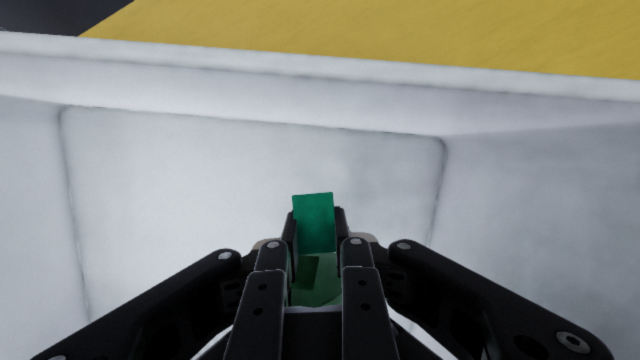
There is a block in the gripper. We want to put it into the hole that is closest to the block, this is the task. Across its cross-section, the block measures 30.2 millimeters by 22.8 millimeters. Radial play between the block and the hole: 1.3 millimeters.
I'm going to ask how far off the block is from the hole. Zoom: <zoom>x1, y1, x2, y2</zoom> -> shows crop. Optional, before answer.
<zoom>240, 180, 410, 350</zoom>
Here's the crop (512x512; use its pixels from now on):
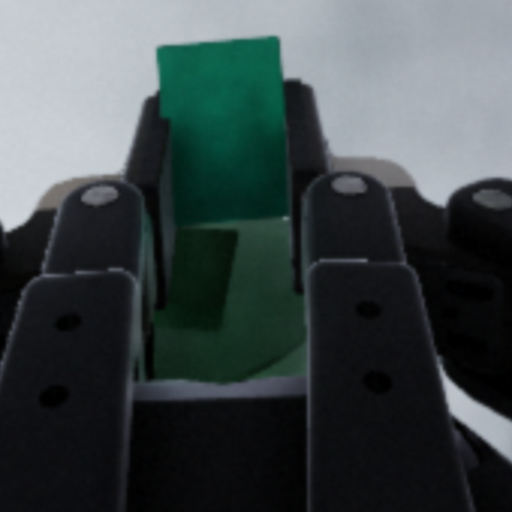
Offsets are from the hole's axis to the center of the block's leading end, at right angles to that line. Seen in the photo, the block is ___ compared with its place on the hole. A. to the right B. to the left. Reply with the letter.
A
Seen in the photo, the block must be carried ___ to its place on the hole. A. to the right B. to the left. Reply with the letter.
B
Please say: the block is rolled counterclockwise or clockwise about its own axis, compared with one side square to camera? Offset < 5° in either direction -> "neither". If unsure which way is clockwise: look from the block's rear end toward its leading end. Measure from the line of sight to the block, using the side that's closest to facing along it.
neither
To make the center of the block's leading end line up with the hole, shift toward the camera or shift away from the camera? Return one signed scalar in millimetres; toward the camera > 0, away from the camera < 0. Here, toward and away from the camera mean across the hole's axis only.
5.0
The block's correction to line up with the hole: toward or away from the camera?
Toward
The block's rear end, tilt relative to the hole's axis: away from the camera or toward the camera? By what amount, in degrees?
Away, 16.5°
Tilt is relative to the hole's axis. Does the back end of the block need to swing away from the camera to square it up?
No
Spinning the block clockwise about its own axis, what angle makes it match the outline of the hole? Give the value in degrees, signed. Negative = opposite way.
5.5
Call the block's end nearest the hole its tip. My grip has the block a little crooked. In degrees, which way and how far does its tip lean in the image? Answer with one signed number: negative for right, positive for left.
-3.9°
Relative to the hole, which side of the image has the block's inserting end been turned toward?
Right
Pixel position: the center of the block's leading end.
[234, 204]
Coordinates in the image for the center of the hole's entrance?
[166, 271]
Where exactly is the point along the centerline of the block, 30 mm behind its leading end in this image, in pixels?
[222, 54]
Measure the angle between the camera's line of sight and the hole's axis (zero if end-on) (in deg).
57.0°
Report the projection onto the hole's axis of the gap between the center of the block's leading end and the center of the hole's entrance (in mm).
11.2 mm
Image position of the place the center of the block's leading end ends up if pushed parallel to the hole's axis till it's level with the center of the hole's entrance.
[234, 254]
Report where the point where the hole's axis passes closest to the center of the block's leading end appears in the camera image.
[165, 219]
